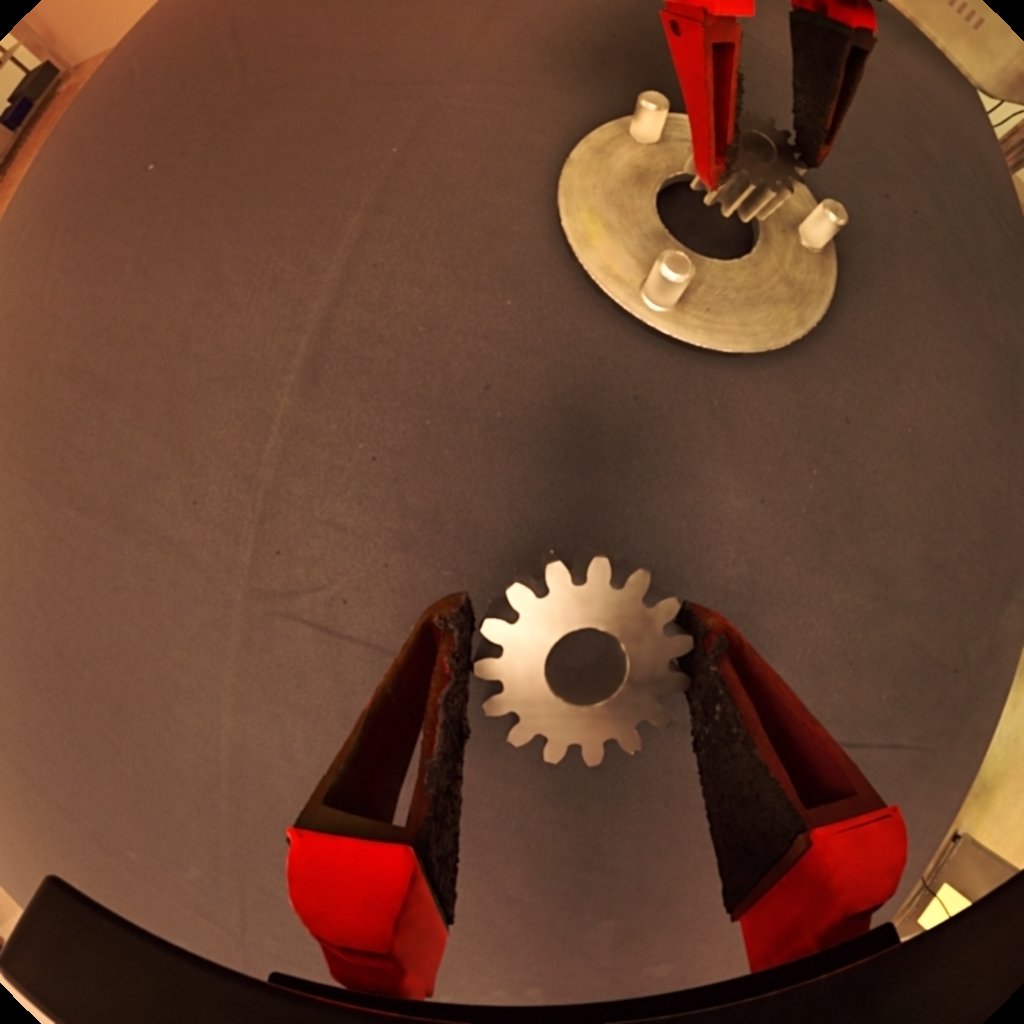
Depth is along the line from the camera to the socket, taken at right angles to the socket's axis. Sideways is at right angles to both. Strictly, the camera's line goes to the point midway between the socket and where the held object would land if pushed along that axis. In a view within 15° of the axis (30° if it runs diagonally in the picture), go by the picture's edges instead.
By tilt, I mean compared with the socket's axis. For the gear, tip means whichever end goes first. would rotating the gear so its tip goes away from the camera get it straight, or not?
no
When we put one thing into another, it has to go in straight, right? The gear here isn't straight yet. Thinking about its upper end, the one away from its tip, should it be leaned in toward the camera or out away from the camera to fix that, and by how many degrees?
Out away from the camera, 4 degrees.
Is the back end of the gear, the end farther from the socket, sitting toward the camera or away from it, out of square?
Toward the camera
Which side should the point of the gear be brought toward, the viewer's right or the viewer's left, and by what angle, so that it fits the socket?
The viewer's right, 5°
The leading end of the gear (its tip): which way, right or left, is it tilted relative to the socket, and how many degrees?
Left, 5°
